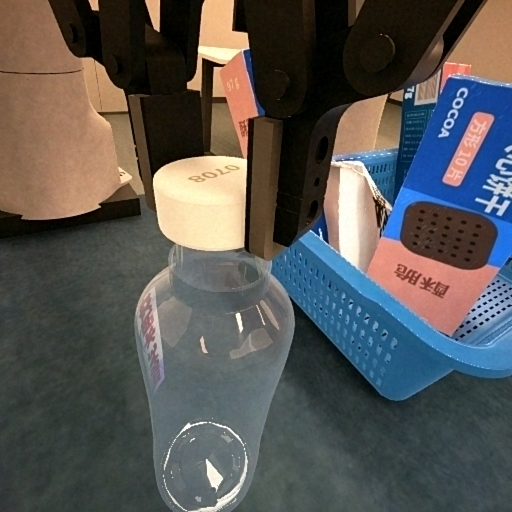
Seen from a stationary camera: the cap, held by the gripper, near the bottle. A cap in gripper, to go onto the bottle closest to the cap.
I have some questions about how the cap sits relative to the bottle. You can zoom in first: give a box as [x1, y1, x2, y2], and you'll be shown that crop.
[130, 120, 320, 310]
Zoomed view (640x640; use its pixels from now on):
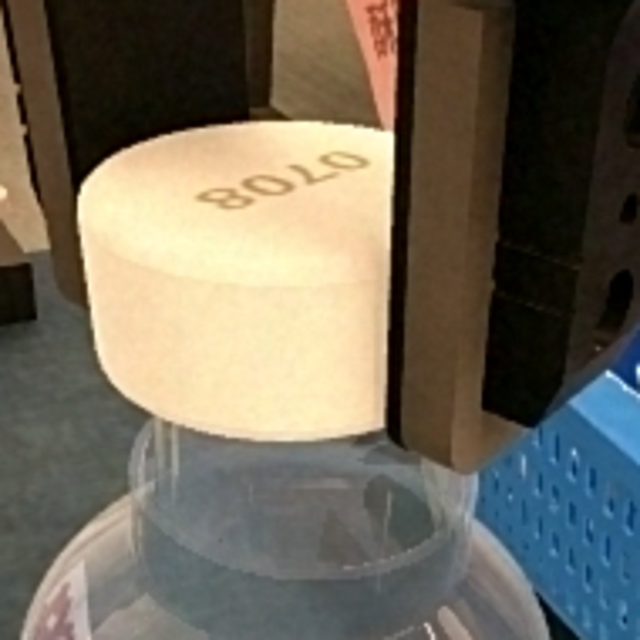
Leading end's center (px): (293, 345)
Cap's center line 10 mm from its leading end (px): (290, 248)

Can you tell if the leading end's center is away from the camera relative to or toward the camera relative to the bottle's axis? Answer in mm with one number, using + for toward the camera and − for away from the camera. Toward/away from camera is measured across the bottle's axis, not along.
-4.5
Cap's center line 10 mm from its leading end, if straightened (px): (298, 250)
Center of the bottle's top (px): (312, 396)
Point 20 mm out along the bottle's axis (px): (327, 196)
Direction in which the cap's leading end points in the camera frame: [-0.04, 0.83, 0.56]
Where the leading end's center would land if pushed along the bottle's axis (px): (291, 369)

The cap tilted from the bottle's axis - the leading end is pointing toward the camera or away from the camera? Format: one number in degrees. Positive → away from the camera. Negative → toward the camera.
-2

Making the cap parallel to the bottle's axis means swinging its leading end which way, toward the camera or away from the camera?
Away
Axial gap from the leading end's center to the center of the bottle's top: 2.7 mm
